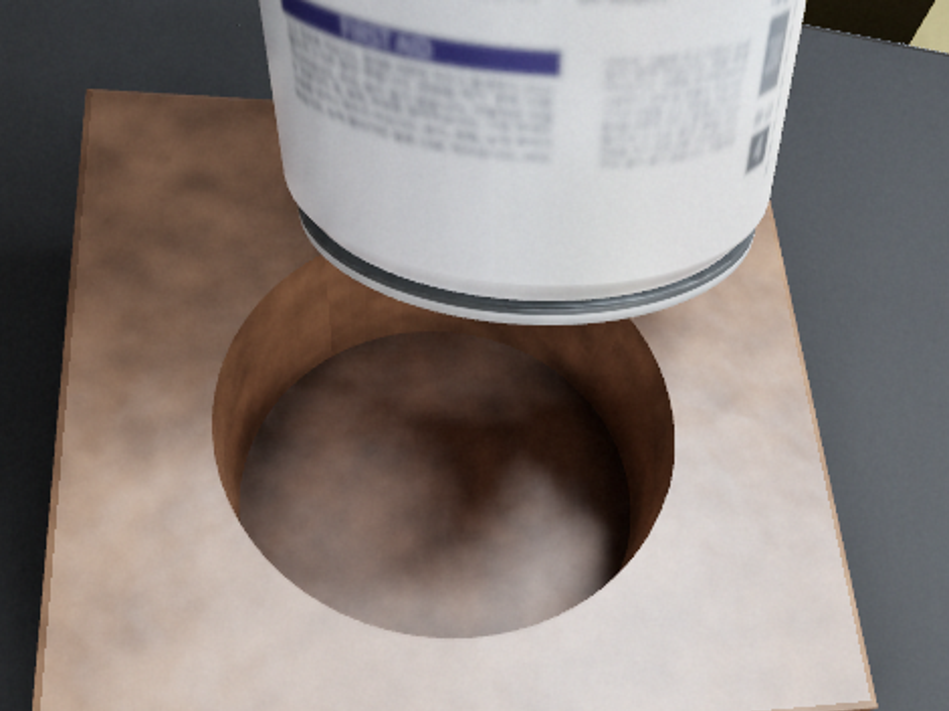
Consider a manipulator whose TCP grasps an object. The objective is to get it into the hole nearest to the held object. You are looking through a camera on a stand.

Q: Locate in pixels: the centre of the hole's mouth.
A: (455, 416)

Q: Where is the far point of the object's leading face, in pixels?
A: (559, 117)

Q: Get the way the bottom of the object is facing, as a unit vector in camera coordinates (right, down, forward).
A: [-0.09, 0.75, 0.66]

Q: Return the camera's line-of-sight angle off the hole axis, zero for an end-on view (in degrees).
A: 27°

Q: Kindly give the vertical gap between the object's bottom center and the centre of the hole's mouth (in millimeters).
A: 17.4 mm

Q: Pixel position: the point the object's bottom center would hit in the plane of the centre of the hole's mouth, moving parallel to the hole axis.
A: (516, 279)

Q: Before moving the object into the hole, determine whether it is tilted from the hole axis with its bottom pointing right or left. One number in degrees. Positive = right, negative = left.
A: 9

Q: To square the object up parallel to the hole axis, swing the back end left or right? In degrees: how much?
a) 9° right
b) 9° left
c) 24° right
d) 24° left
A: a

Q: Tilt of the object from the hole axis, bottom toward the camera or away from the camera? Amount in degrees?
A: toward, 24°

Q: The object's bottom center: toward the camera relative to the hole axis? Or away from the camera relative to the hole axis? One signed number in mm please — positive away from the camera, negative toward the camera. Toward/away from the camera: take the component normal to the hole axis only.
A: 23.7

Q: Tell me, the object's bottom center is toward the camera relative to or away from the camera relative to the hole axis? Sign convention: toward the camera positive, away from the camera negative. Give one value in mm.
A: -23.7

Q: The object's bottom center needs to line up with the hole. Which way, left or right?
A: left

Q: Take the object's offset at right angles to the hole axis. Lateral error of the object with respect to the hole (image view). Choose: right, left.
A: Right
